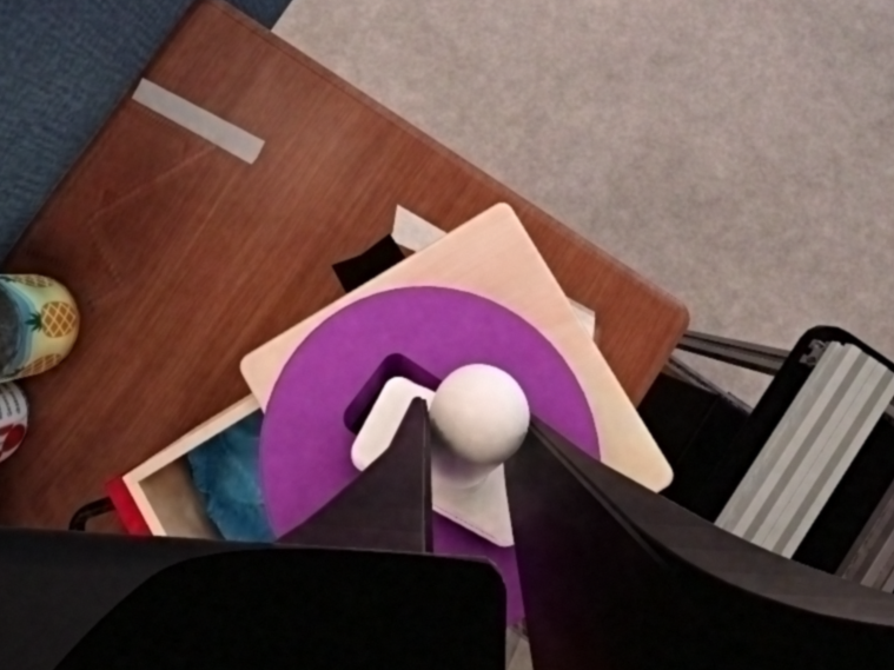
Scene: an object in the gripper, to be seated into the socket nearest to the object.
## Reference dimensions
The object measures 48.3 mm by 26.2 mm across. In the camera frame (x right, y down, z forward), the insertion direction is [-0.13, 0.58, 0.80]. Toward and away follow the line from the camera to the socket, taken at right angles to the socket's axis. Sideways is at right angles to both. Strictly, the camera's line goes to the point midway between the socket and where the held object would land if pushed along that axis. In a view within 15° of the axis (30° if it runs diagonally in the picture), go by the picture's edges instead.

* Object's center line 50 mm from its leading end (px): (485, 406)

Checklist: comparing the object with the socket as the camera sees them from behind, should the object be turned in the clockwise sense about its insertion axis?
Yes

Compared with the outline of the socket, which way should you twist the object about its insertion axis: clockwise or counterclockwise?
Twist it clockwise.
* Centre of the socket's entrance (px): (436, 431)
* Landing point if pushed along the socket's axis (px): (444, 463)

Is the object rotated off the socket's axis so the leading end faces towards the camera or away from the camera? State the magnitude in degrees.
Away, 2.6°

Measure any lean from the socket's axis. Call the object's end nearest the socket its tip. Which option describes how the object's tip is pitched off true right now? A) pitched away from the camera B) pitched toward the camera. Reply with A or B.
A

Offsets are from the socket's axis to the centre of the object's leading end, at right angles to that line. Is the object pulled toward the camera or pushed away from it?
pulled
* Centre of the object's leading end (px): (447, 459)

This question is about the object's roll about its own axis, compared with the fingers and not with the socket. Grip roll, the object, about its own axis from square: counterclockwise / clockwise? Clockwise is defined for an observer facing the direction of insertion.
Clockwise
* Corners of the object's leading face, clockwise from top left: (391, 377), (544, 456), (512, 553), (345, 462)
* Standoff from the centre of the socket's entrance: 4.2 mm
